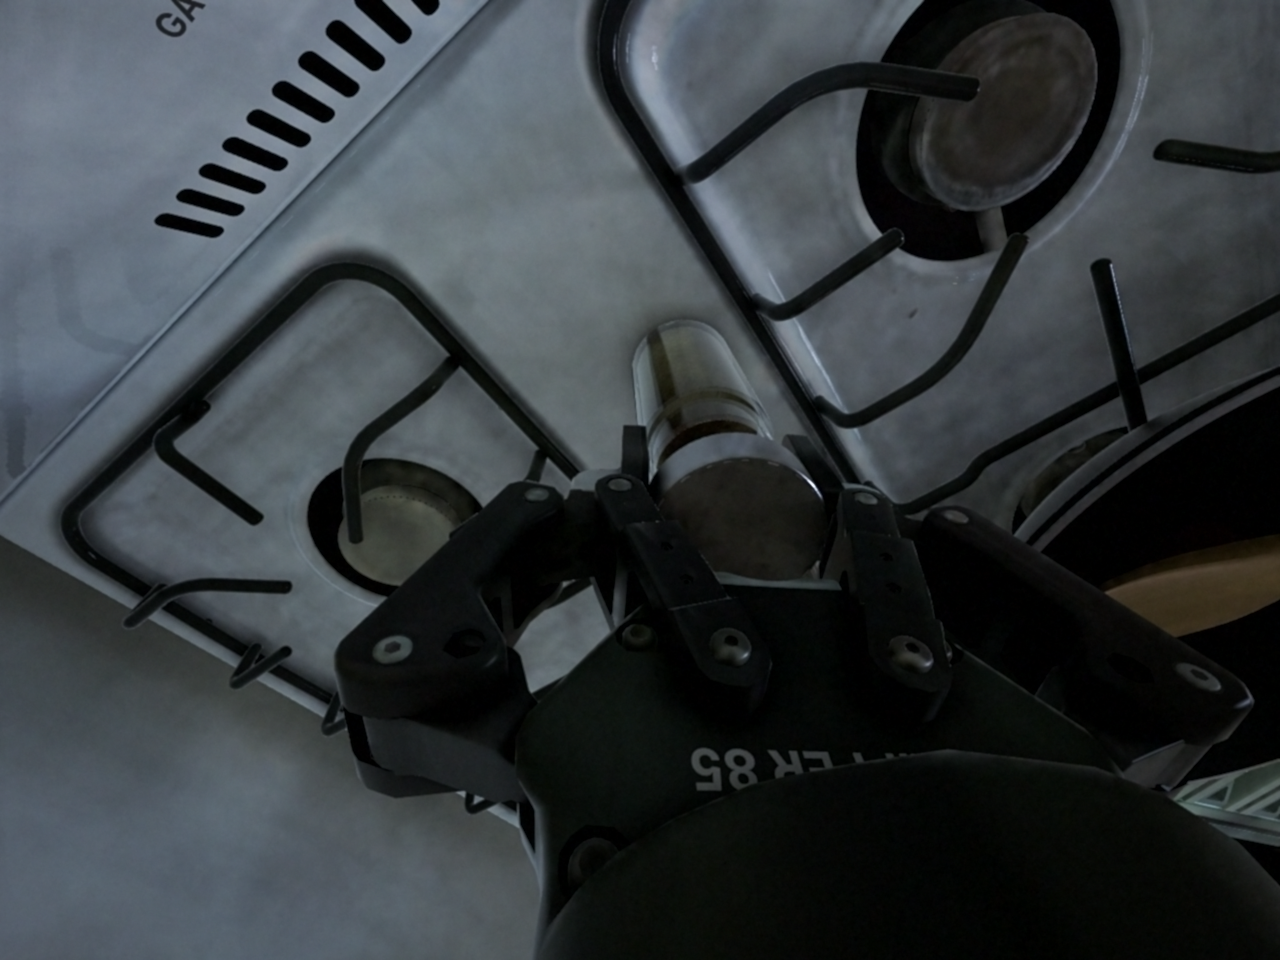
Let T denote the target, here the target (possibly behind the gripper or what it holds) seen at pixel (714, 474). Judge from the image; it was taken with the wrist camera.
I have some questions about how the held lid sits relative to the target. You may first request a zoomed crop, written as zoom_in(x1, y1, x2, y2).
zoom_in(540, 290, 840, 590)
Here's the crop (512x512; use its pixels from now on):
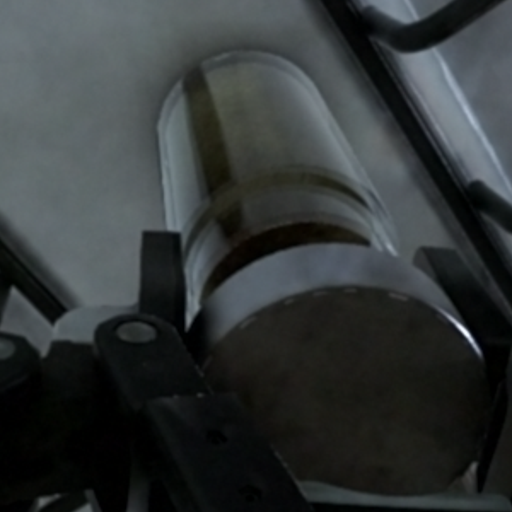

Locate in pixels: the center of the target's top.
(298,314)

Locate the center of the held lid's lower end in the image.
(319,374)

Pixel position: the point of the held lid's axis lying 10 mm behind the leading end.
(330,410)

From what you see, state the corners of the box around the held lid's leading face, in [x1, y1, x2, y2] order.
[175, 241, 463, 489]

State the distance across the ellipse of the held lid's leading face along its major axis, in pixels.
292 px

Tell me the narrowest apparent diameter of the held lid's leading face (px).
244 px

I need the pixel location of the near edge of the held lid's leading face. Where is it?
(279,249)

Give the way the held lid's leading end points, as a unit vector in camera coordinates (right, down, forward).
[-0.03, -0.47, 0.88]

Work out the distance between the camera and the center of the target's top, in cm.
16.4 cm

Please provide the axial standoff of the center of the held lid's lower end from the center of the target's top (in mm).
21 mm

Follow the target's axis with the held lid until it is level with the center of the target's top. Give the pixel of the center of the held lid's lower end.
(297,306)

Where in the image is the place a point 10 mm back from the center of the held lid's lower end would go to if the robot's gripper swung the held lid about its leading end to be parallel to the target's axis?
(331,414)

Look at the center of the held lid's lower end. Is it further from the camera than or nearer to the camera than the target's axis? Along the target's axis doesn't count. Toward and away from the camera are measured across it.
nearer

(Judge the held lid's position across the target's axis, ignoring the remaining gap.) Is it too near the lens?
Yes

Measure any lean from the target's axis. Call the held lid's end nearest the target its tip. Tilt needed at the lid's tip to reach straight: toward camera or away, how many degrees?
Toward, 4.1°
